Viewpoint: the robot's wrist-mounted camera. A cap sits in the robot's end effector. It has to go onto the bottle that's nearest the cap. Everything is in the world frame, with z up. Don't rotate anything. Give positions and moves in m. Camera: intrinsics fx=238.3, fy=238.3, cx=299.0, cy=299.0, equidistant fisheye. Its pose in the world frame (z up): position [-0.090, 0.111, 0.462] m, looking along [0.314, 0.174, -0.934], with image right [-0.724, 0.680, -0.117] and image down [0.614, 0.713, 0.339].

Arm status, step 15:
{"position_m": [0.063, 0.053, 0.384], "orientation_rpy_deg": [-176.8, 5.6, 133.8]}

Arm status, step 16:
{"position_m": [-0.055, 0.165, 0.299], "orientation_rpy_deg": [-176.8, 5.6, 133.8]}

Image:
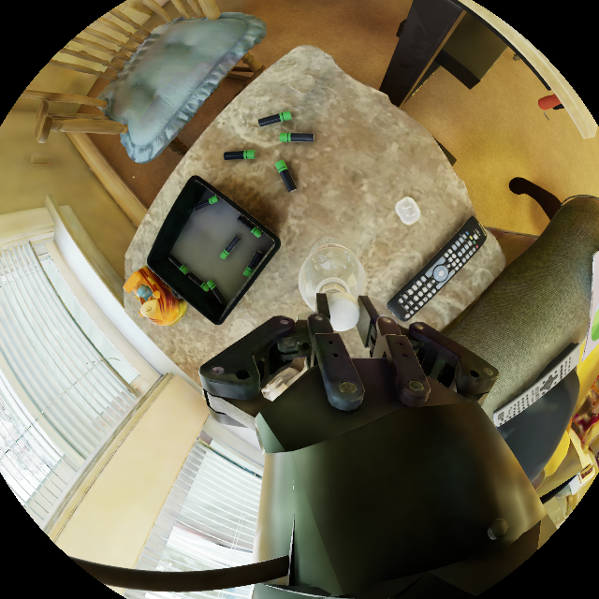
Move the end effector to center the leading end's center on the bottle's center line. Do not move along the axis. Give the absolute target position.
[-0.054, 0.158, 0.299]

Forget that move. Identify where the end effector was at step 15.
[0.063, 0.053, 0.384]

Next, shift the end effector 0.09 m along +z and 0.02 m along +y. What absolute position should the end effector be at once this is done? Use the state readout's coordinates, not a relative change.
[-0.055, 0.185, 0.389]
